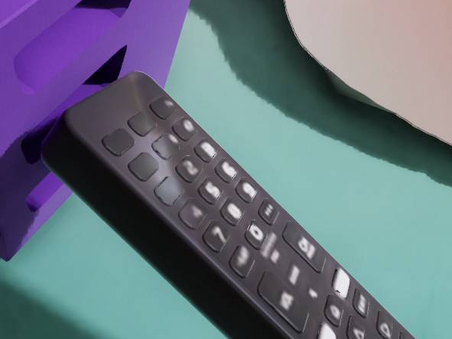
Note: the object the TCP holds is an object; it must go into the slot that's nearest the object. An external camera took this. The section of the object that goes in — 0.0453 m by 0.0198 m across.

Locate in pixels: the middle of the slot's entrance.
(76, 106)

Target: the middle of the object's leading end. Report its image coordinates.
(86, 106)

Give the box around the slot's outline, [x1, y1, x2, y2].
[20, 45, 126, 163]

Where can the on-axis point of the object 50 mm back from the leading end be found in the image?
(213, 228)

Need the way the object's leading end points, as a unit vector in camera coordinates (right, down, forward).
[-0.71, -0.70, -0.08]

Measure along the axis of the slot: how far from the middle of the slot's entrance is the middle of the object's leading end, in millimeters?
5.6 mm

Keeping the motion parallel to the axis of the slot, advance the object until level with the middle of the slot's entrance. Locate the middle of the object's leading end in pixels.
(70, 94)

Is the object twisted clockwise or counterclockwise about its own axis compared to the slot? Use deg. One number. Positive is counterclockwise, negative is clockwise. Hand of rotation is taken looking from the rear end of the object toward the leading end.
-28

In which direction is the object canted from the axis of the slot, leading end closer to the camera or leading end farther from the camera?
Closer

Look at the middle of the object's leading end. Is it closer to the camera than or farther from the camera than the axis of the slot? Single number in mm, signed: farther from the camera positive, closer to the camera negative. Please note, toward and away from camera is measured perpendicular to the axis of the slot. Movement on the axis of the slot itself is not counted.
-10.3

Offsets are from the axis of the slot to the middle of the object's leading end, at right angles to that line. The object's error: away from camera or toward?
Toward the camera.
